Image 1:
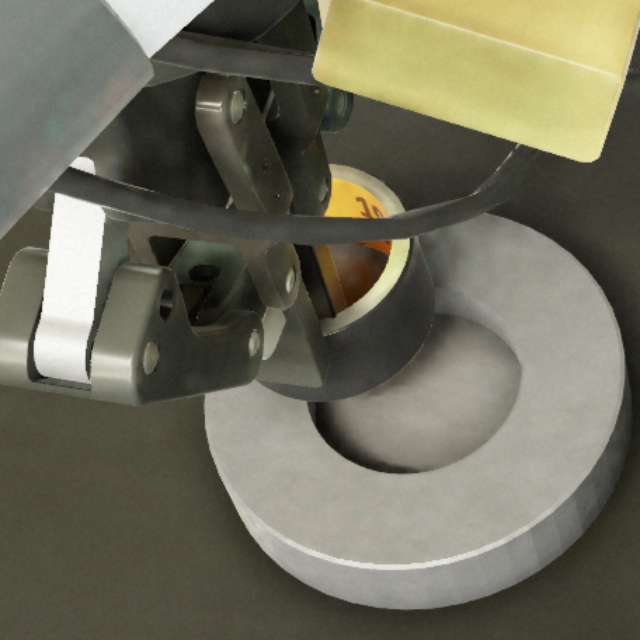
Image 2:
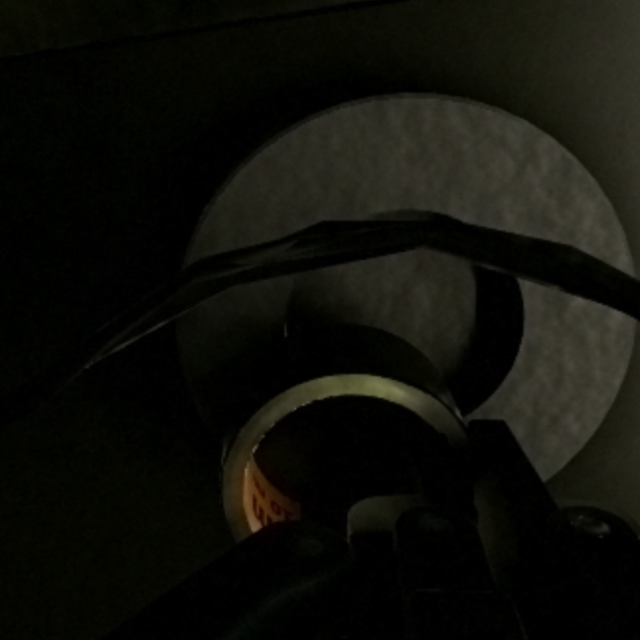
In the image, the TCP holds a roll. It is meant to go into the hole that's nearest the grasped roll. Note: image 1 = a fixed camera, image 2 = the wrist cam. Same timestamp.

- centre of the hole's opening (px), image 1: x=412, y=377
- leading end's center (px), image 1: x=332, y=313
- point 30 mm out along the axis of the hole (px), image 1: x=387, y=301
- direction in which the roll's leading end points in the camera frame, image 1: [0.16, 0.56, 0.81]
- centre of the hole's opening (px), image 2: x=403, y=326
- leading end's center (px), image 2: x=339, y=428
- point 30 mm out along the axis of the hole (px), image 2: x=426, y=381
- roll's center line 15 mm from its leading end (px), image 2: x=343, y=463
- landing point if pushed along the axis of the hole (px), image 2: x=338, y=425
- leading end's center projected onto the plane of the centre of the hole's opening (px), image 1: x=333, y=317
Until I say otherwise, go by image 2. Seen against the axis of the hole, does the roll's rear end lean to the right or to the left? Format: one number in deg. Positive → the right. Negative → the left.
-1
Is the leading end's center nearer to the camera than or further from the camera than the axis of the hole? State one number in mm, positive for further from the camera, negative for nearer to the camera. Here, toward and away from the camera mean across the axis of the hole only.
17.9
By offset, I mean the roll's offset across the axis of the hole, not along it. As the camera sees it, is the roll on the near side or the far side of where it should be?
the far side
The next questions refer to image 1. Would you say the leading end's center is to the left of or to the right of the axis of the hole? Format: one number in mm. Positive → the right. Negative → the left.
-12.0
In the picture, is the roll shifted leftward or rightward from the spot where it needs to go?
It's shifted leftward.
